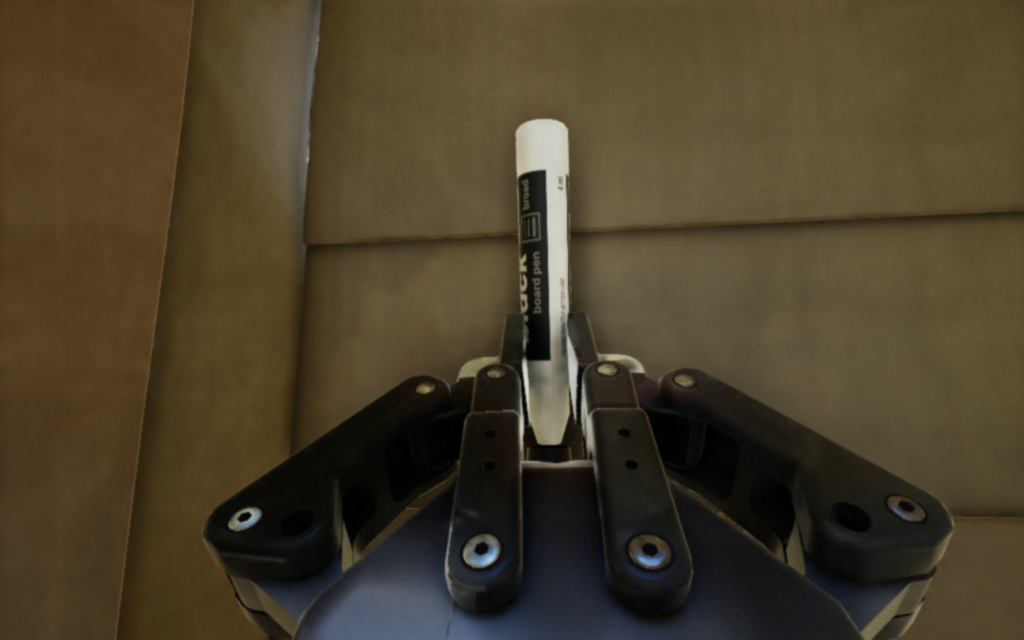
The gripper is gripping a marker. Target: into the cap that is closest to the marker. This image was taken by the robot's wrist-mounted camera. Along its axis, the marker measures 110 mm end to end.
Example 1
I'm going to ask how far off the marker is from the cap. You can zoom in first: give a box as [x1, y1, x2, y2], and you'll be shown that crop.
[490, 310, 650, 470]
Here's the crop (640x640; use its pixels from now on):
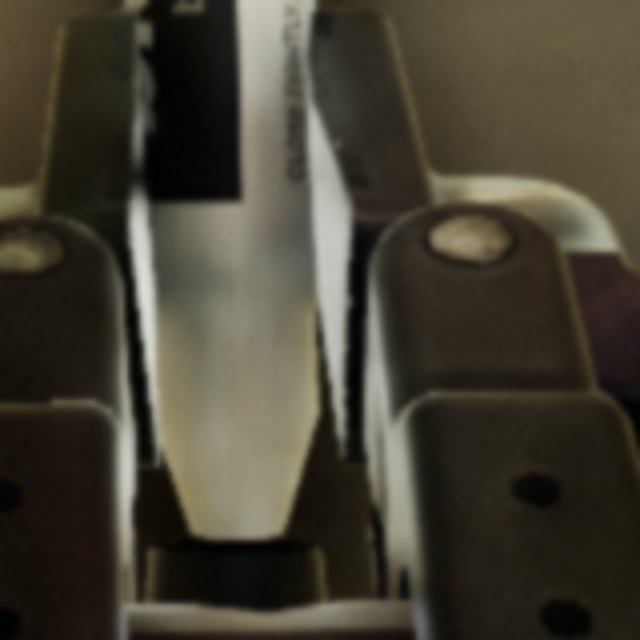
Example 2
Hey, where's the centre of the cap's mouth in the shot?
[235, 550]
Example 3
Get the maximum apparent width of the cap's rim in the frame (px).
163 px
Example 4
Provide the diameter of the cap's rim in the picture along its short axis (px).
14 px
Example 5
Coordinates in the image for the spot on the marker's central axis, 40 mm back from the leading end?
[225, 66]
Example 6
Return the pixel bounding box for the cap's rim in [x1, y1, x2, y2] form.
[153, 543, 316, 557]
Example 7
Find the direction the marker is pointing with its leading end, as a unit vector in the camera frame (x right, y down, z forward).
[0.02, 1.00, -0.05]
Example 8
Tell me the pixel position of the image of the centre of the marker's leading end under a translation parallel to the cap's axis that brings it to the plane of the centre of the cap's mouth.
[237, 552]
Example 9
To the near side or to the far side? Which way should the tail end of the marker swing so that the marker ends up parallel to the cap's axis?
far side
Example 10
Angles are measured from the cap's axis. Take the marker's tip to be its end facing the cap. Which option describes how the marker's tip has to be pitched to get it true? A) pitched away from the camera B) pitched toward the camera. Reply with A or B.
B
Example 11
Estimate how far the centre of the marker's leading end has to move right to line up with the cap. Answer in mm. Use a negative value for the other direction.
-0.2
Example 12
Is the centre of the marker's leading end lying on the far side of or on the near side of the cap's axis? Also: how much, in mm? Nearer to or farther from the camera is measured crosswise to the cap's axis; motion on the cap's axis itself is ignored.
Can't tell exactly from this view: probably between 6.0 mm to the near side and 11.0 mm to the far side. A closer look or another angle would help.
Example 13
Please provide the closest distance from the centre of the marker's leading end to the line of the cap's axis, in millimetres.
2.5 mm
